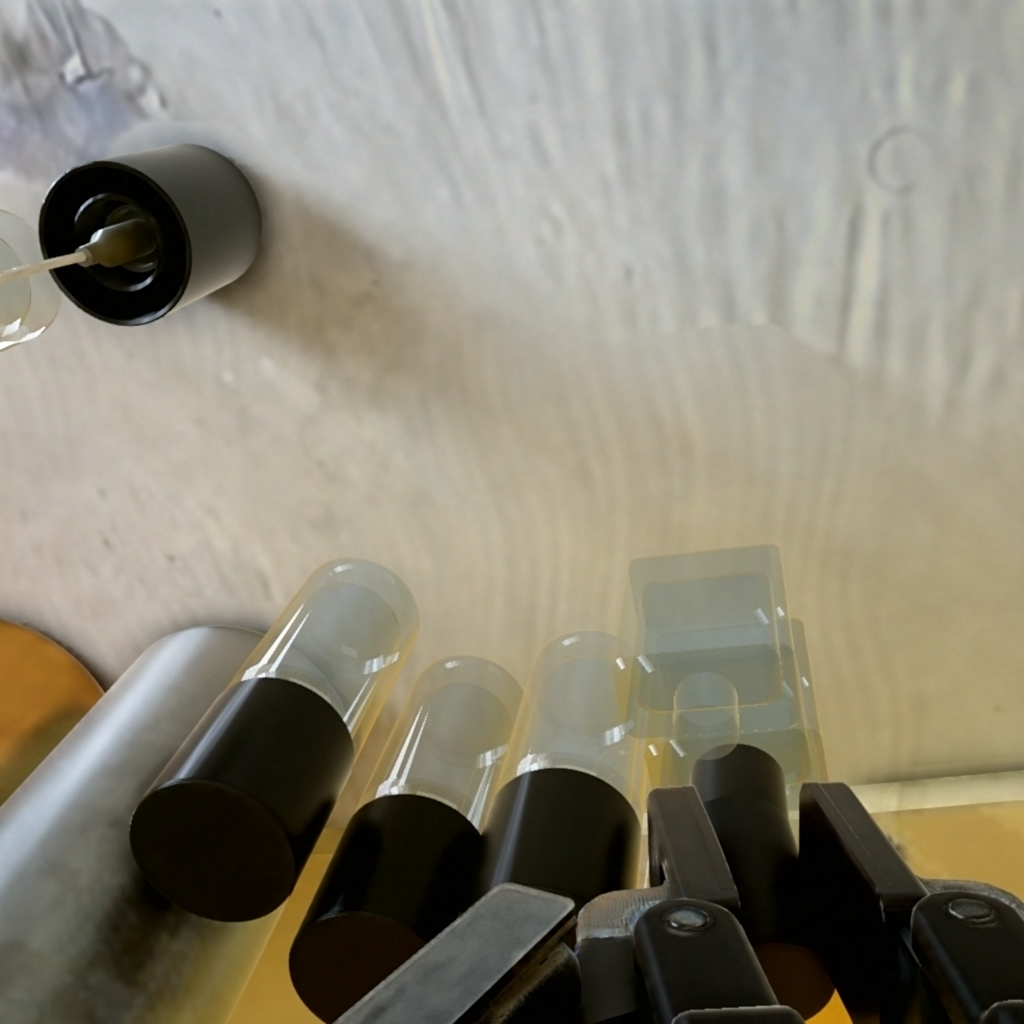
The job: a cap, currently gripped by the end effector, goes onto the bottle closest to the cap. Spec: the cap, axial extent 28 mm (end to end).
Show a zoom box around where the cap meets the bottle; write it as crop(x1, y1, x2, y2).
crop(460, 574, 910, 1024)
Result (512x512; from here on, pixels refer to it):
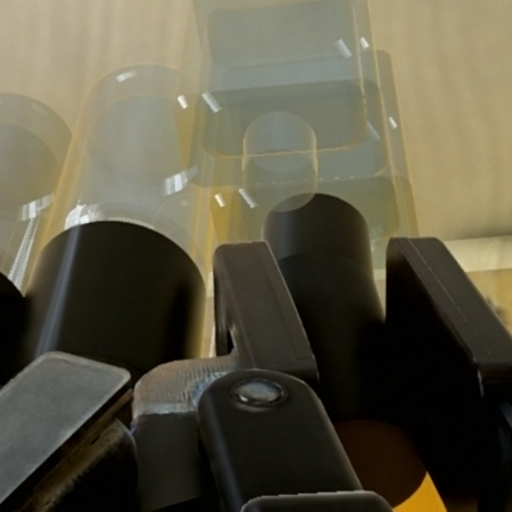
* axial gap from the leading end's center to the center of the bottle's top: 33 mm
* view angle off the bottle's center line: 34.3 degrees
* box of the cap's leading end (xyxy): [240, 252, 377, 351]
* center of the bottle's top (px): (279, 180)
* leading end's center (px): (308, 303)
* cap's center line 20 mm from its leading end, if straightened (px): (311, 408)
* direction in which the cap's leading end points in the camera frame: [-0.01, -0.49, 0.87]

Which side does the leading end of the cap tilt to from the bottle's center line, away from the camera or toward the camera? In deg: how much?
toward, 6.6 degrees

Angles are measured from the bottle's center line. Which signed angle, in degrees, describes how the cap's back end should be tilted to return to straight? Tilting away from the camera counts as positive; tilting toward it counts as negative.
-6.6°

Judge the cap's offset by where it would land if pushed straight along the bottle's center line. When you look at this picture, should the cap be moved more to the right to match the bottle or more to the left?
left

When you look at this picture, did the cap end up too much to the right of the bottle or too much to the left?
right

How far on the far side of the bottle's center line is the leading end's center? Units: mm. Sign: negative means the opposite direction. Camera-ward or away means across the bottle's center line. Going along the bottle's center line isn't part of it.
-3

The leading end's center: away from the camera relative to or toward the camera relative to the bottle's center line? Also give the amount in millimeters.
toward, 3 mm
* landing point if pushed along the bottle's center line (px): (306, 168)

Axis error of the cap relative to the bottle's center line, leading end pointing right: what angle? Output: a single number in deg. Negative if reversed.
-9.8
